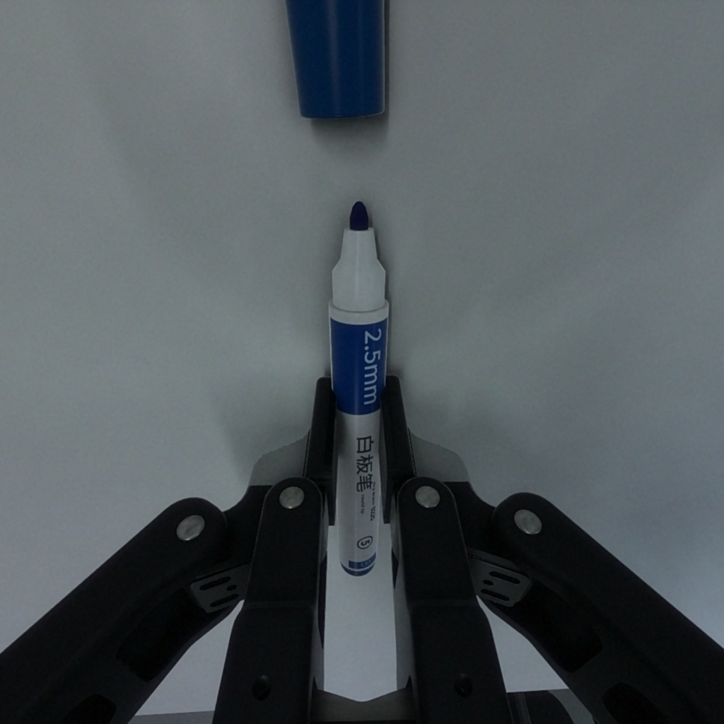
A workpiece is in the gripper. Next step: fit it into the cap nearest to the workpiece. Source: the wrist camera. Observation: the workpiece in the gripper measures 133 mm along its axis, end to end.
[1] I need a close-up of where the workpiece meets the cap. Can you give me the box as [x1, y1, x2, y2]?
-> [230, 20, 560, 350]
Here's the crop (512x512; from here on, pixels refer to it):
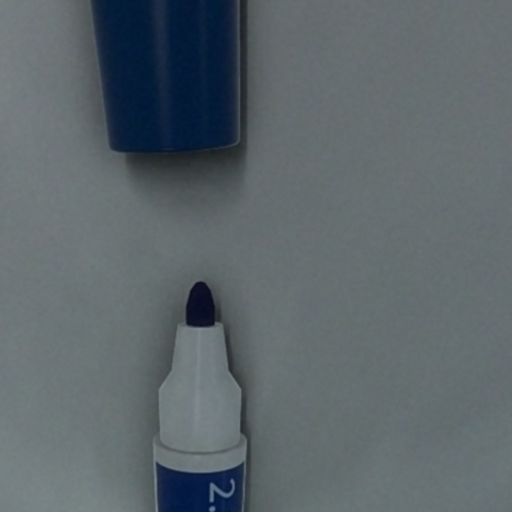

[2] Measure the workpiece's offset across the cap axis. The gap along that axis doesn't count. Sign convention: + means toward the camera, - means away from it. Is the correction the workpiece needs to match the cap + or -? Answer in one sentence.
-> The correction is +.

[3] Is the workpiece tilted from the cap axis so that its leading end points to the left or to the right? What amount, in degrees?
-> 3° right

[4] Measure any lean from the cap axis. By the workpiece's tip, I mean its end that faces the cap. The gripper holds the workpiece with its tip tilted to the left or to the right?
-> The tip is tilted to the right.

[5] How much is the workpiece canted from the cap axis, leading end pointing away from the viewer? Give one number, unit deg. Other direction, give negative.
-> 10

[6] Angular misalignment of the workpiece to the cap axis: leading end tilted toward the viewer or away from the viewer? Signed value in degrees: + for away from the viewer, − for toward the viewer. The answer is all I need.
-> 10

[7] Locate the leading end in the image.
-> [200, 281]

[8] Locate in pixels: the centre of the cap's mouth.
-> [174, 146]

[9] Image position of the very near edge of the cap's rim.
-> [173, 151]

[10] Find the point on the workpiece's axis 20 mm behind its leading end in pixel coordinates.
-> [200, 414]

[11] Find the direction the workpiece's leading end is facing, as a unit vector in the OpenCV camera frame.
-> [0.01, -0.88, -0.48]

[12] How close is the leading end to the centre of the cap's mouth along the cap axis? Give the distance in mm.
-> 16.6 mm

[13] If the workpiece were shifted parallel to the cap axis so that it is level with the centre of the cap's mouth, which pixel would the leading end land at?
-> [194, 143]

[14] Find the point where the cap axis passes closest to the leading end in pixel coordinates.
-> [183, 287]
